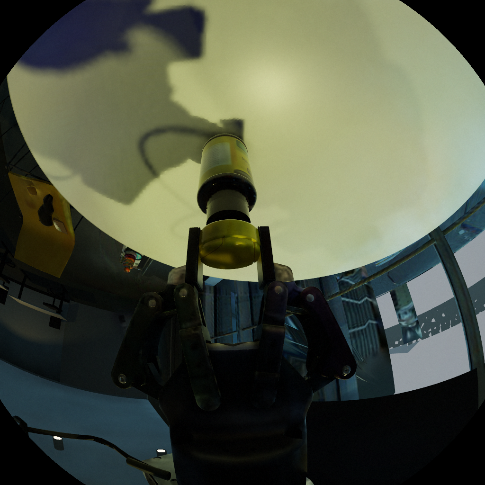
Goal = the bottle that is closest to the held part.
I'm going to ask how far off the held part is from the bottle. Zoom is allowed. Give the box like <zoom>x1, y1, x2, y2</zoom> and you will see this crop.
<zoom>180, 170, 290, 280</zoom>
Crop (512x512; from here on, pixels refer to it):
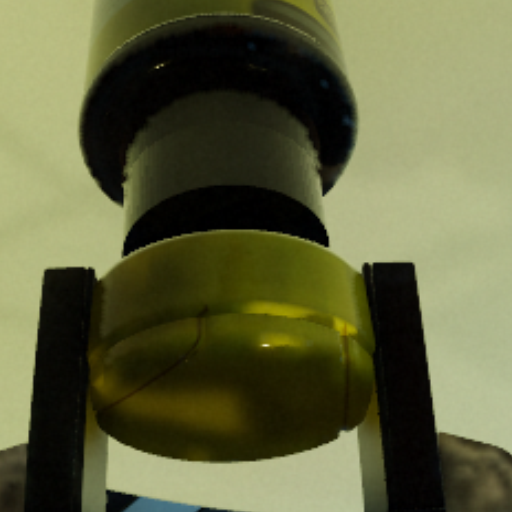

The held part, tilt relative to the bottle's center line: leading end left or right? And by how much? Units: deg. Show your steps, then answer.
Leading end at x=229, y=311
10 mm back along its center line: x=231, y=373
If it were straight, that would be at x=231, y=370
The difference has a component of 0.4 px left
At about 7.26 px/mm, that's 0.4 / 7.26 = 0.1 mm
Its tail end leans asin(0.1 / 10) = 1° that way, so its leading end points right
Answer: 1° right

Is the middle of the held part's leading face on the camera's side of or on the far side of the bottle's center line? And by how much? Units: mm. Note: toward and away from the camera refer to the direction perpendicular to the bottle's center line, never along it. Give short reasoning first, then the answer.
Leading end at x=229, y=311, bottle at x=226, y=257
Gap along the axis ≈ 15.0 mm
Pushed straight on, it lands at x=225, y=232
Its miss has a component of 25.5 px towards the camera
Scale that way ≈ 4.12 px/mm
Offset = 25.5 / 4.12 = 6.2 mm
Answer: 6.2 mm to the camera's side

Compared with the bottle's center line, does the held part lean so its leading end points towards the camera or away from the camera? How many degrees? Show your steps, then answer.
Leading end at x=229, y=311
10 mm back along its center line: x=231, y=373
If it were straight, that would be at x=231, y=370
The difference has a component of 3.6 px away from the camera
At about 3.85 px/mm, that's 3.6 / 3.85 = 0.9 mm
Its tail end leans asin(0.9 / 10) = 5° that way, so its leading end points towards the camera
Answer: 5° towards
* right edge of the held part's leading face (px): x=368, y=305
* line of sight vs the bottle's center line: 51°
